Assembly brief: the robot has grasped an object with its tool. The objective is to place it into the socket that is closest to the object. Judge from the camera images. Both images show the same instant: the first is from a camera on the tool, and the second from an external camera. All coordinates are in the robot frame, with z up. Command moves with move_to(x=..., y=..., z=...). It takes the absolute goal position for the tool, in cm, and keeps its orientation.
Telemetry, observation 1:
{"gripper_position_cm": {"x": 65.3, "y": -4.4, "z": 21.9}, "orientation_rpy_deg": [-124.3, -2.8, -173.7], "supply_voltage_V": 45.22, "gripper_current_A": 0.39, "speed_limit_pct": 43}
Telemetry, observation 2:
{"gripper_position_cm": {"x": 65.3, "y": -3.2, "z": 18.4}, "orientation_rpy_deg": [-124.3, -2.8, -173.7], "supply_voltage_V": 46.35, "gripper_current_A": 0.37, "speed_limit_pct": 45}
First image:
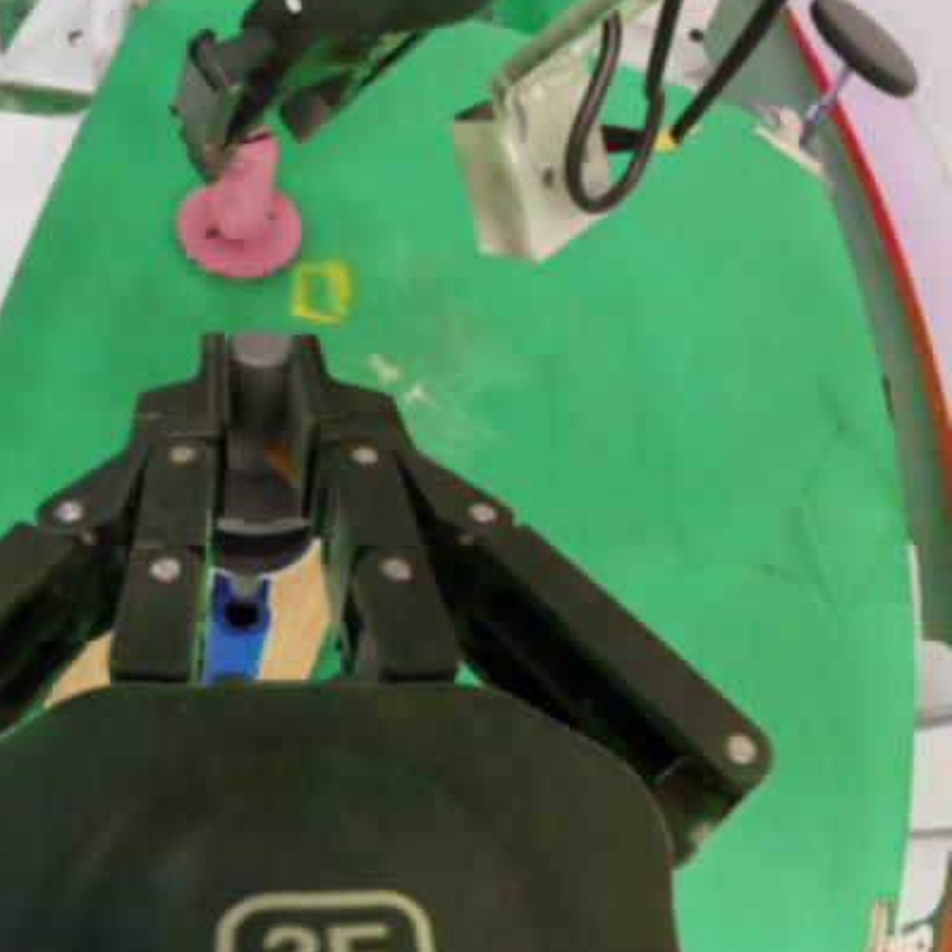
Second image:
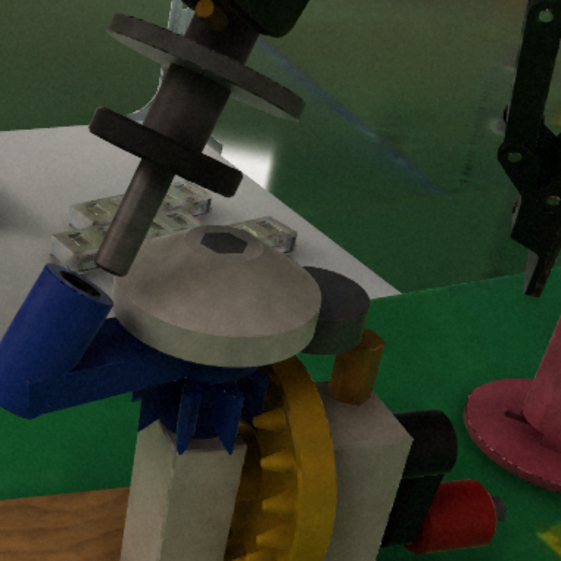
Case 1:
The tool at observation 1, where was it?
{"x": 65.3, "y": -4.4, "z": 21.9}

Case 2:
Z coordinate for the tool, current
18.4 cm
